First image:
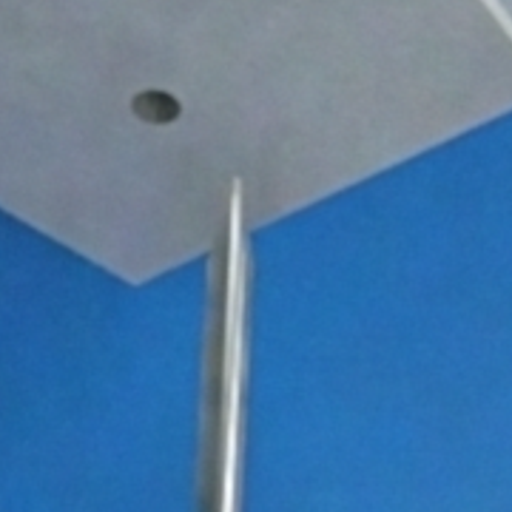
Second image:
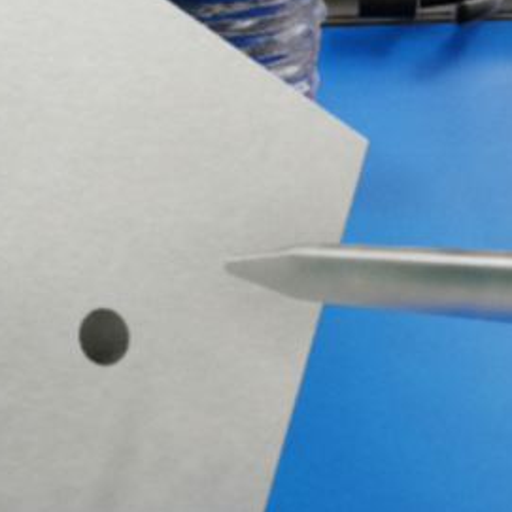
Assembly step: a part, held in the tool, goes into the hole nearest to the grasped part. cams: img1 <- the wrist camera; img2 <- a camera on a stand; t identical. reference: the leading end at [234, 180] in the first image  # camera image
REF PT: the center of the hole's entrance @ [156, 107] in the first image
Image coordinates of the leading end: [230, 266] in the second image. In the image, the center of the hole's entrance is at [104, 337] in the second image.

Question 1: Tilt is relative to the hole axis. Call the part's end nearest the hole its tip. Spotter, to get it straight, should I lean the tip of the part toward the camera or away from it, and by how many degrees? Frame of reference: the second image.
Away from the camera, 2.0°

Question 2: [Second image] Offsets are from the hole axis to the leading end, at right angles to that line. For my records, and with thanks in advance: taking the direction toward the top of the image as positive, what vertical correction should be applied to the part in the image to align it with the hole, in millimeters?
-4.1 mm

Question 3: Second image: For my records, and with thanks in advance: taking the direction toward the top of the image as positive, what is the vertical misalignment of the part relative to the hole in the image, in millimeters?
+4.1 mm
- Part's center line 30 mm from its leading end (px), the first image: [218, 458]
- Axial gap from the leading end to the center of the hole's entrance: 10.3 mm
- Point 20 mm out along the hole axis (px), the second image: [236, 315]
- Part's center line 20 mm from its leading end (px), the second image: [420, 279]
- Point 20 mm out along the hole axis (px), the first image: [145, 268]
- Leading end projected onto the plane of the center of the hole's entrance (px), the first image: [238, 98]

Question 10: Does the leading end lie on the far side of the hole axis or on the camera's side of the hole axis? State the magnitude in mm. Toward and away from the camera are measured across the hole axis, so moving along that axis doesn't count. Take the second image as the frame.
Far side, 8.4 mm
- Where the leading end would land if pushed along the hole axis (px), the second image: [166, 281]

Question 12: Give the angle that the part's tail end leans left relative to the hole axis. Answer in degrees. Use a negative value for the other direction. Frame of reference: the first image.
+0.3
